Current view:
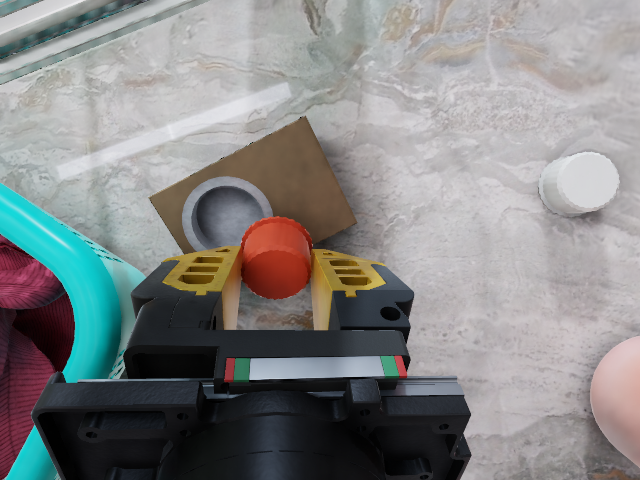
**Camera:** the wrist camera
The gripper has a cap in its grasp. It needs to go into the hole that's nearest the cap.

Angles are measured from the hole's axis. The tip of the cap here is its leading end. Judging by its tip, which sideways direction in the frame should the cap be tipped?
Right
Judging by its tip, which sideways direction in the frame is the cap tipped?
Left
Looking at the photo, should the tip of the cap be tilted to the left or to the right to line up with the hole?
To the right.
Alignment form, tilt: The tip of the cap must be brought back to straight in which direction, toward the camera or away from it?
The tip must be brought back 18° away from the camera.
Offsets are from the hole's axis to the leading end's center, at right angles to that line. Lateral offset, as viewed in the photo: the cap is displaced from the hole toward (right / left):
Right
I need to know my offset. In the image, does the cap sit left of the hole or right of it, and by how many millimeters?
Right of it, 25.1 mm
